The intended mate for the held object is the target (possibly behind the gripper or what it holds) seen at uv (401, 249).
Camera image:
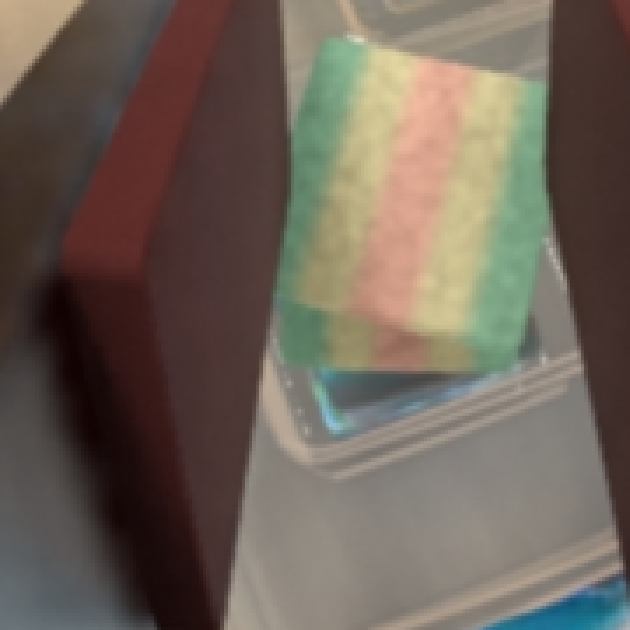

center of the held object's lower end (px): (415, 195)
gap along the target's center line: 14.5 mm
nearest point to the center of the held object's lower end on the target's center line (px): (414, 193)

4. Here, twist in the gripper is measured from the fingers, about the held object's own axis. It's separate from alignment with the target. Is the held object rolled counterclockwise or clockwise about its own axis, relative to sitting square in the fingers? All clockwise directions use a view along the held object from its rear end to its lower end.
clockwise

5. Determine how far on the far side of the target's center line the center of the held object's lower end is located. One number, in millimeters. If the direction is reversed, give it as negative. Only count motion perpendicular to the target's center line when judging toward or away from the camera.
-0.2

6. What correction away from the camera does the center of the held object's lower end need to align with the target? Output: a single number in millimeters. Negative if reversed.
0.2

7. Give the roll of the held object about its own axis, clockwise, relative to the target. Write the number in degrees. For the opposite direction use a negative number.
13

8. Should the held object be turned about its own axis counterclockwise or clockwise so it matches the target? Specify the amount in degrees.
13° counterclockwise
